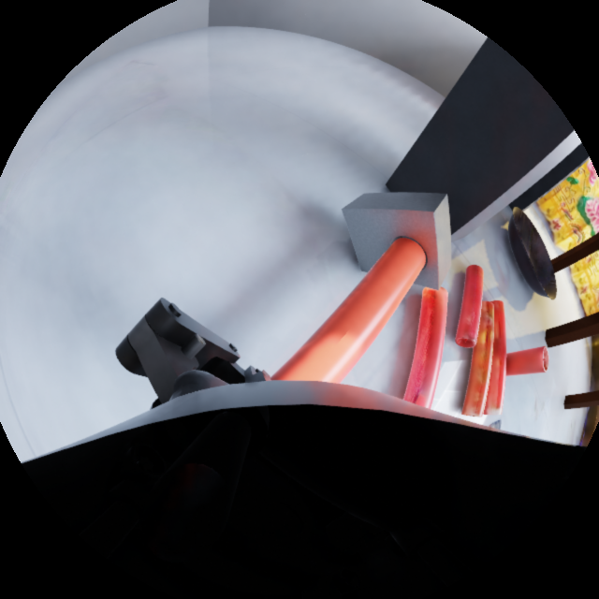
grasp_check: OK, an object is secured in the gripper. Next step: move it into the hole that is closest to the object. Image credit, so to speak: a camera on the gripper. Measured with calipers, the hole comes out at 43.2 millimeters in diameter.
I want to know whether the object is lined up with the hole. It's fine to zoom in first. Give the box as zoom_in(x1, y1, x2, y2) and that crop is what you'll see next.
zoom_in(270, 200, 440, 370)
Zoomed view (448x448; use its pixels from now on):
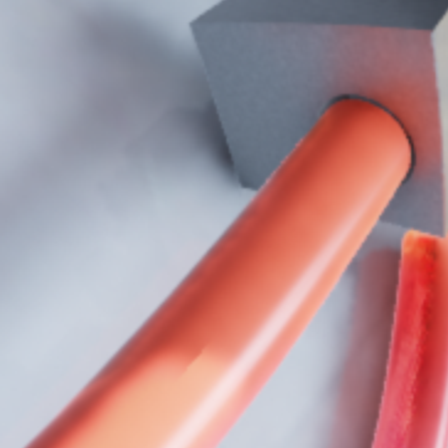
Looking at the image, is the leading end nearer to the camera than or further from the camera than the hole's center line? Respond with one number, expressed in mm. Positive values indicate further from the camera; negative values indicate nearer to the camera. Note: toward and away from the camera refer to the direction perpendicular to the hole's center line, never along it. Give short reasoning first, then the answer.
Leading end at [366, 142], hole at [364, 144]
Gap along the axis ≈ 0.5 mm
Pushed straight in, it lands at [366, 141]
Its miss has a component of 3.9 px nearer to the camera
Scale that way ≈ 1.91 px/mm
Offset = 3.9 / 1.91 = 2.0 mm
Final answer: -2.0
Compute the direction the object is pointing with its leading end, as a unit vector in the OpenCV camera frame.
[0.68, -0.65, 0.33]
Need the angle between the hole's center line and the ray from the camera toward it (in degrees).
42°
